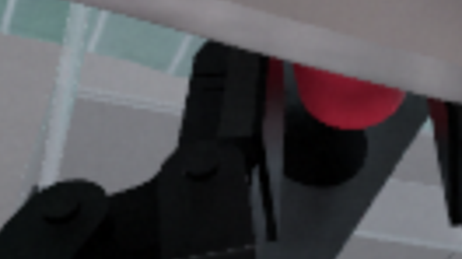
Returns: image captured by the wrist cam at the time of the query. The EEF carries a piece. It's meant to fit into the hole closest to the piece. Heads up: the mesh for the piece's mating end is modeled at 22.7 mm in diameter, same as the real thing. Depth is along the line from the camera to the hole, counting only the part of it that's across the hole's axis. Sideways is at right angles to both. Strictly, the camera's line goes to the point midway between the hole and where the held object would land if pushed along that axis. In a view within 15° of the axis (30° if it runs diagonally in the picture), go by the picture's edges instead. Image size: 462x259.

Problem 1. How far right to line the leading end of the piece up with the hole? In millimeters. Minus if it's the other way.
-2.7
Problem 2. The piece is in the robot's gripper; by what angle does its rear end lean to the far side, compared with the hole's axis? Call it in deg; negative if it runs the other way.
-10
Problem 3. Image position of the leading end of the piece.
(352, 88)
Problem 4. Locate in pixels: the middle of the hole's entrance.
(312, 135)
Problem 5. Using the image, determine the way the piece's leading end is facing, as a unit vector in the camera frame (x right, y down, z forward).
[0.01, 0.70, 0.72]
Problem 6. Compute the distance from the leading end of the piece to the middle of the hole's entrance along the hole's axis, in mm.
19.1
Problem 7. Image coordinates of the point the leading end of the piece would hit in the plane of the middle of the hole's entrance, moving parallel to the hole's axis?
(322, 144)
